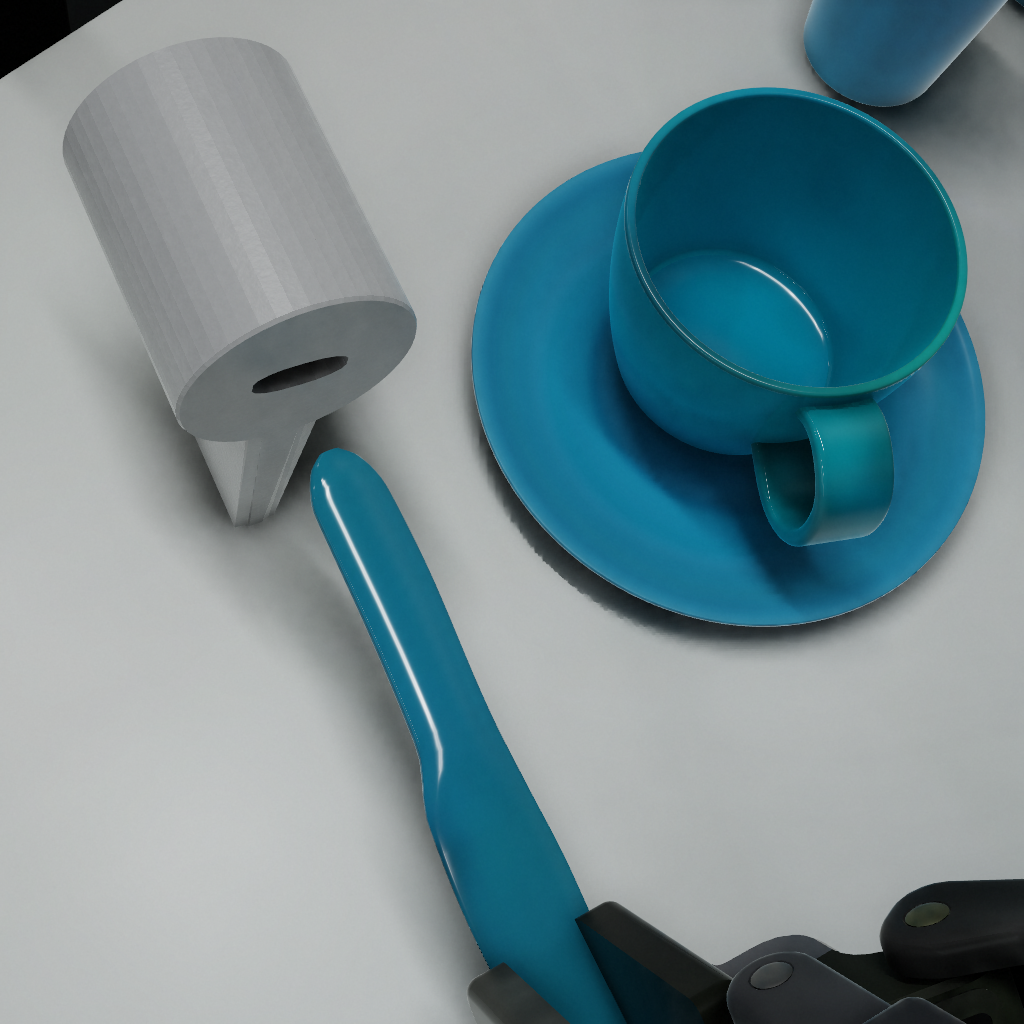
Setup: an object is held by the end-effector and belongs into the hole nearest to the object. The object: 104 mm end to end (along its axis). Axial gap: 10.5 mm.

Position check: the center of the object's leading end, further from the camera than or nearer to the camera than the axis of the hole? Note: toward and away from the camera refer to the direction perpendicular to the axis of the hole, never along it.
further
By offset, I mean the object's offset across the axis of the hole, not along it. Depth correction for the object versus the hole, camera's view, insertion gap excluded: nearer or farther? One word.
nearer
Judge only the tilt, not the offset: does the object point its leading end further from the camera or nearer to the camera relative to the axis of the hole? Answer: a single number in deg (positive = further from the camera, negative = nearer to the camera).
-8
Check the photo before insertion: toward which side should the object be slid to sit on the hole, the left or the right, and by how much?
The right, 1 mm
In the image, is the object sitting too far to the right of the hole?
No
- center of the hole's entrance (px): (300, 374)
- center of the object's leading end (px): (328, 451)
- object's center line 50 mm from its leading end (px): (472, 769)
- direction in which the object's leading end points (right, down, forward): [-0.42, -0.90, 0.14]
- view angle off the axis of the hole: 66°
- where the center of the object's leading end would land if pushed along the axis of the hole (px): (300, 390)
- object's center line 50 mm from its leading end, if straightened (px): (474, 764)
